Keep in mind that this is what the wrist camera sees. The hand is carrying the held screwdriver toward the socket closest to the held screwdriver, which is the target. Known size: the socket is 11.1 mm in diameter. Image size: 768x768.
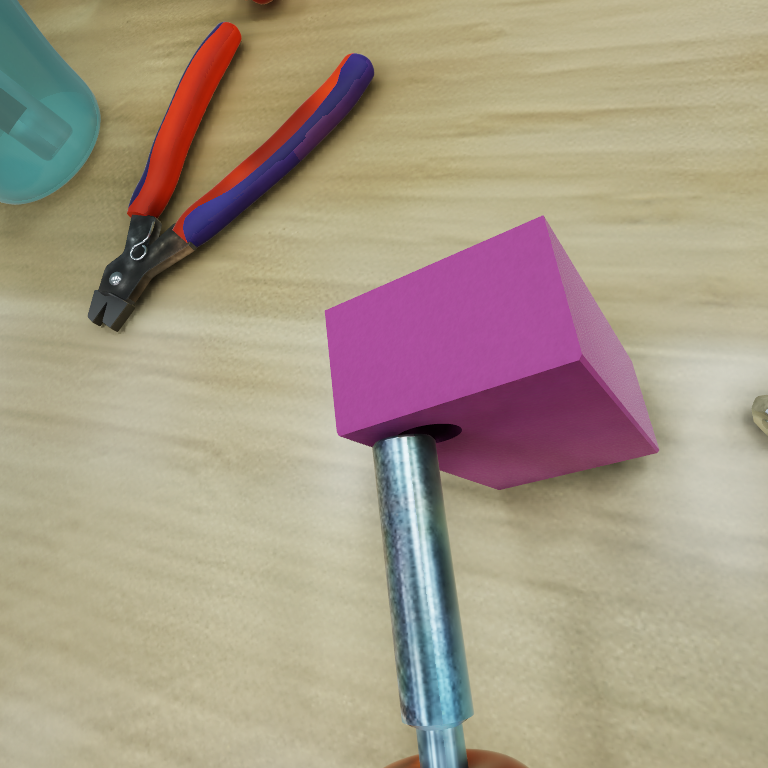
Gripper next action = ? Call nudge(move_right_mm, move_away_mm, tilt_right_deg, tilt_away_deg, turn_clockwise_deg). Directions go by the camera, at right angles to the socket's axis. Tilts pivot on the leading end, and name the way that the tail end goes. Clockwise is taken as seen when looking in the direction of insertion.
nudge(4.2, 1.7, 1, -4, 0)

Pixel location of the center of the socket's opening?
(428, 435)

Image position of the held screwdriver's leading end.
(403, 441)

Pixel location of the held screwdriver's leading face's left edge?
(371, 445)

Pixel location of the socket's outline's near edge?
(427, 424)

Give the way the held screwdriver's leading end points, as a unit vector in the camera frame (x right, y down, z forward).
[-0.11, -0.94, 0.31]

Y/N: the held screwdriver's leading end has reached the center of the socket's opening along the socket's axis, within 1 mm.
yes

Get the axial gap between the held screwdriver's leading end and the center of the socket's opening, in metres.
0.001

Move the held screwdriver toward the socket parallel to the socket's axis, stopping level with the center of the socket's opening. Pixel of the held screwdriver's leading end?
(402, 435)

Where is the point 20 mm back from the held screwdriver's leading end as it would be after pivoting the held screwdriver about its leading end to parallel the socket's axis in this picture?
(421, 568)
